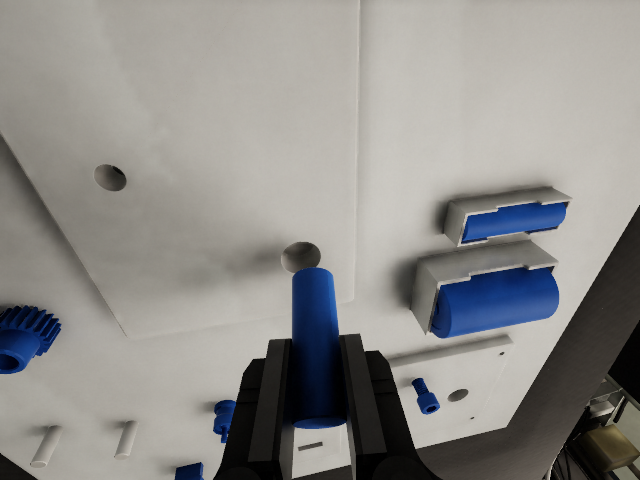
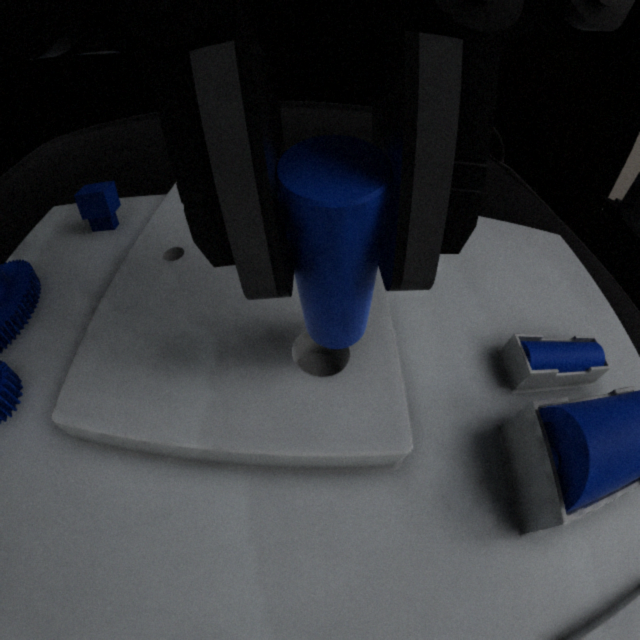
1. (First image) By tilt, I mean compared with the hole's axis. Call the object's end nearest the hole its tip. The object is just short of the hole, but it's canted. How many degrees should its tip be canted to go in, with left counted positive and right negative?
+9°
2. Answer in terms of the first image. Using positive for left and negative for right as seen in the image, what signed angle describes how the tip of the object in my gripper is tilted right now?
-9°
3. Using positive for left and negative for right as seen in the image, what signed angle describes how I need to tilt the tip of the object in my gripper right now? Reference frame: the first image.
9°
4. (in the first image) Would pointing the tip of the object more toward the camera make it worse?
Yes
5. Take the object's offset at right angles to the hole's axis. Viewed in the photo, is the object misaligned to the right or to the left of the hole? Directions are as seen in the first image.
Right
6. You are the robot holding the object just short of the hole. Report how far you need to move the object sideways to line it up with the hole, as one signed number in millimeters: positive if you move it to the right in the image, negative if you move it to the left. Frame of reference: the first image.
-2.7 mm
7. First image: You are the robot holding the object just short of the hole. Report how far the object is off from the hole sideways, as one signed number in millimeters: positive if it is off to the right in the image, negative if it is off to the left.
+2.7 mm
